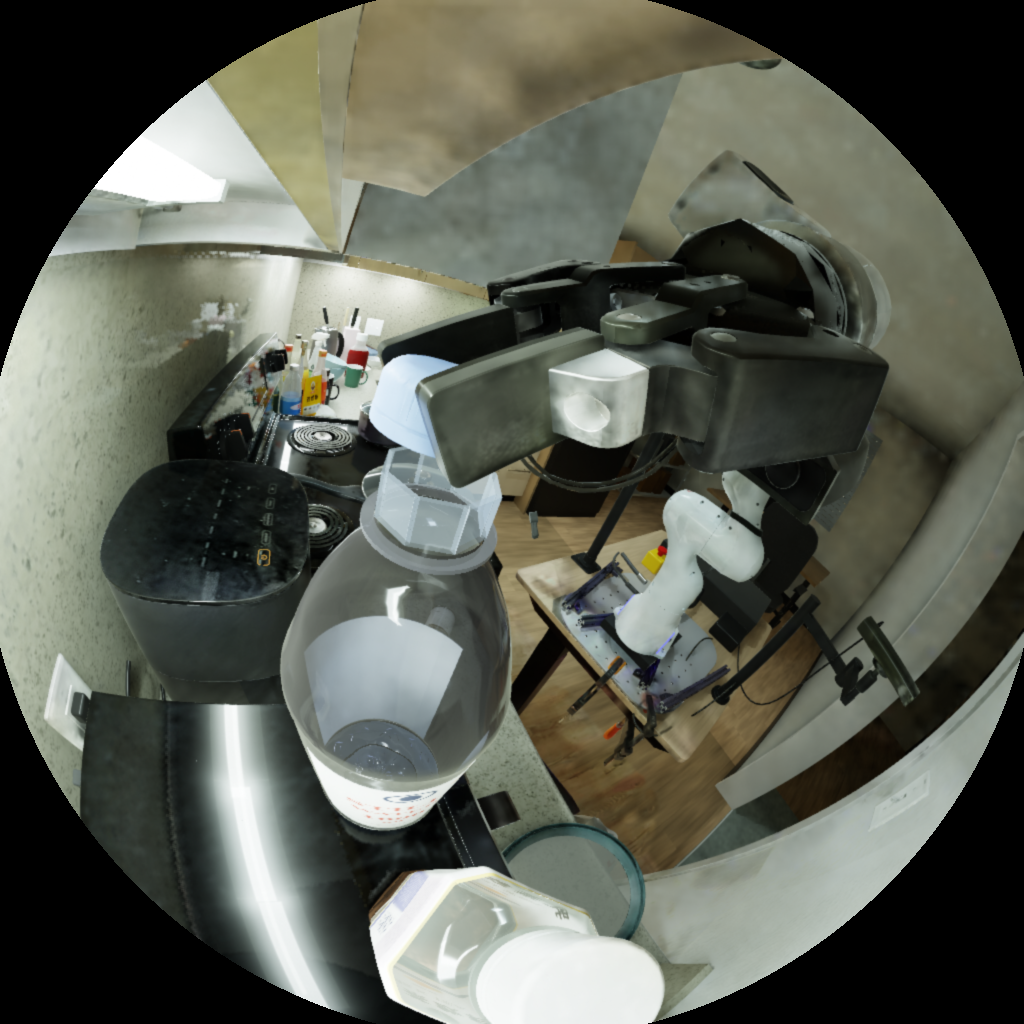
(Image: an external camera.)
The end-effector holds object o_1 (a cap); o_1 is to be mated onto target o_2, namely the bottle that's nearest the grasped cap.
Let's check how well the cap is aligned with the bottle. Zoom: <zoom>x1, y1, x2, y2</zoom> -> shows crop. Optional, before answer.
<zoom>310, 350, 520, 560</zoom>
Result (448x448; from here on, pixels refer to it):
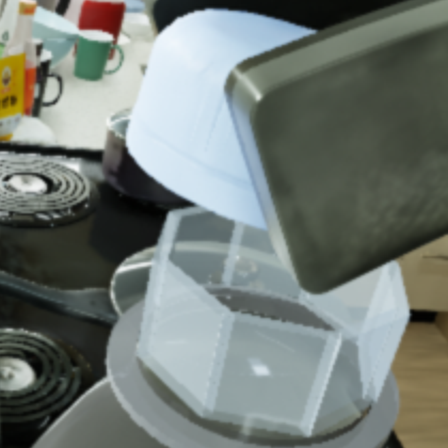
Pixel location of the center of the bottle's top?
[283, 259]
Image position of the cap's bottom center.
[265, 172]
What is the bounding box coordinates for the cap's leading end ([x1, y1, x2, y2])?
[125, 116, 398, 245]
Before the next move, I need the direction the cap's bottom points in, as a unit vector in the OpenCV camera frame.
[-0.39, 0.80, 0.45]
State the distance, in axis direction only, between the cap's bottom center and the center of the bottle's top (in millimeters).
3.3 mm
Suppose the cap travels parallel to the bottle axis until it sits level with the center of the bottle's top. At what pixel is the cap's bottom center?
[258, 198]
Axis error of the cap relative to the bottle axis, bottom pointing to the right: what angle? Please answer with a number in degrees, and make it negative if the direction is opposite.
-4
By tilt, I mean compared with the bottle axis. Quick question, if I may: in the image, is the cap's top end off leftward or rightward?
It is off 4° rightward.
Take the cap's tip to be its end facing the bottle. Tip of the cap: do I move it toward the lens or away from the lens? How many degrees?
Away from the lens, 2°
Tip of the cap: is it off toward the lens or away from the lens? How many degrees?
Toward the lens, 2°
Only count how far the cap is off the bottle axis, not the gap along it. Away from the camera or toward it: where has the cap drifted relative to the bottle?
Away from it
